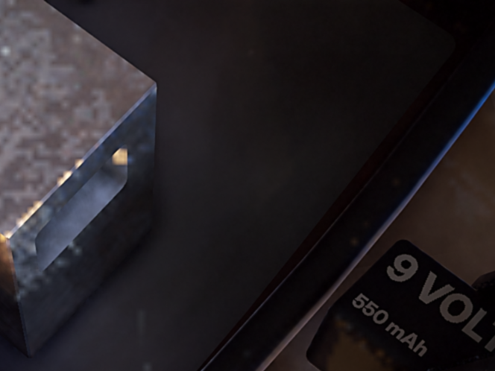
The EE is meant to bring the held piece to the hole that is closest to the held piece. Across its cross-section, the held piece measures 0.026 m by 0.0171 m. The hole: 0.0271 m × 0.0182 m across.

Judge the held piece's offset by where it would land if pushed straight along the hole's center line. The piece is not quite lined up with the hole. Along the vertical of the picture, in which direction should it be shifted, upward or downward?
Downward
